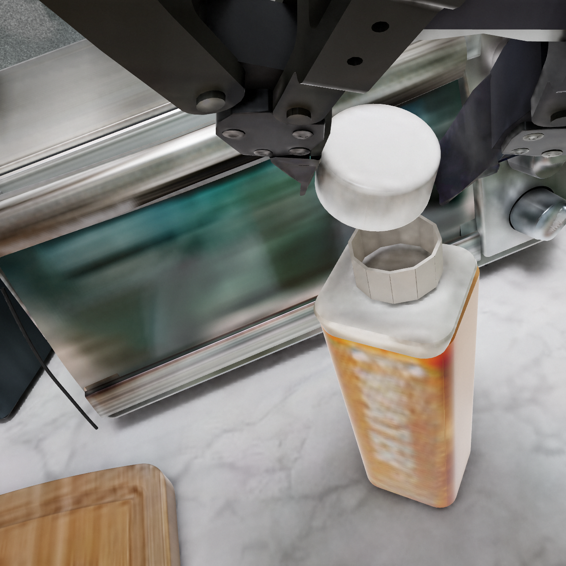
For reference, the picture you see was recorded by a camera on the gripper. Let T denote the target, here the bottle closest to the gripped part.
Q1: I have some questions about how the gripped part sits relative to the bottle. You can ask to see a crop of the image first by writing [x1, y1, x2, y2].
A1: [260, 120, 520, 380]
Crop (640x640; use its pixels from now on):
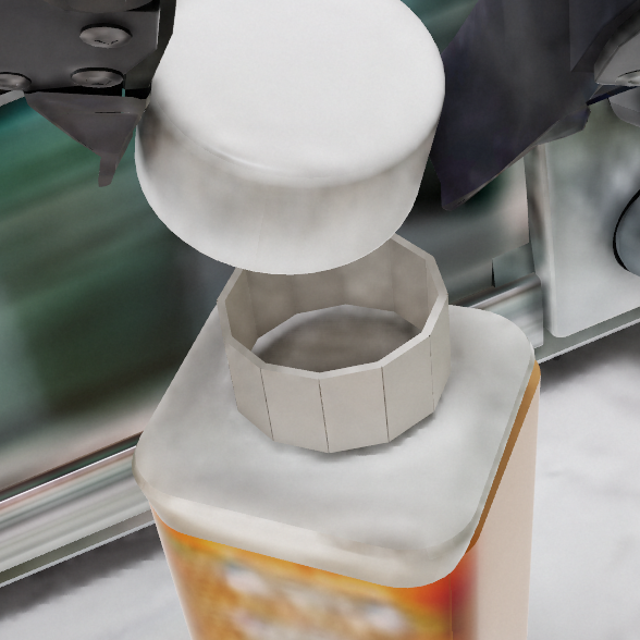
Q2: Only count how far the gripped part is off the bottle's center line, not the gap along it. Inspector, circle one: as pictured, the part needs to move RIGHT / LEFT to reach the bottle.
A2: Right
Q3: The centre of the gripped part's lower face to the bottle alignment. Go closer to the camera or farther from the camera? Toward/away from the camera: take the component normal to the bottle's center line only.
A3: Closer
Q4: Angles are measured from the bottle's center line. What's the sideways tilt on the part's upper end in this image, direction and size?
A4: Right, 14°
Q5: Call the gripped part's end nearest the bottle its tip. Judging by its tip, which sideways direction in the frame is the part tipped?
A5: Left
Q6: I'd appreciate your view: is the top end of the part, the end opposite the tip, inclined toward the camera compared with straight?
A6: Yes
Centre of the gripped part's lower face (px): (275, 164)
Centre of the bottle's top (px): (329, 298)
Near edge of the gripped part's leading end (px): (280, 279)
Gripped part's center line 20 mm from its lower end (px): (296, 66)
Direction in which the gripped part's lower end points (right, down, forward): [0.00, 0.51, 0.86]
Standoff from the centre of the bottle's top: 27.4 mm
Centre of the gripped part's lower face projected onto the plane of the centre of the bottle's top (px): (295, 300)
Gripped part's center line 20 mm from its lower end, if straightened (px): (257, 47)
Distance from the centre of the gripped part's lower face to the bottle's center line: 5.4 mm
